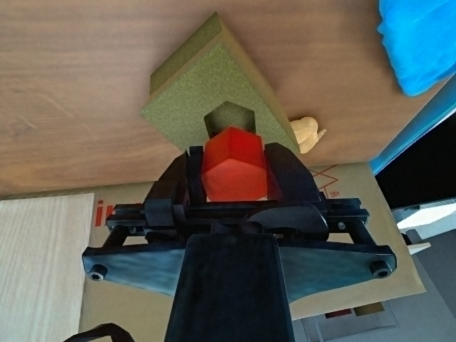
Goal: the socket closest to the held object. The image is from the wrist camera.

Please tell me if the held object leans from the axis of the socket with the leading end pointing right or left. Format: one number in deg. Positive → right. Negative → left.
0
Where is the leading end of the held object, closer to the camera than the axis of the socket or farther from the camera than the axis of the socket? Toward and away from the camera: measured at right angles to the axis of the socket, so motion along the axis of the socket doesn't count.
farther
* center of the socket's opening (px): x=230, y=126
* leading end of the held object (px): x=235, y=152
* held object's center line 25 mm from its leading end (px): x=235, y=183
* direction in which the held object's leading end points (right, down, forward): [0.02, -0.68, 0.74]
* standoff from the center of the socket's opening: 24.4 mm
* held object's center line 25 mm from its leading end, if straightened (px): x=234, y=183
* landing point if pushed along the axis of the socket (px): x=235, y=129
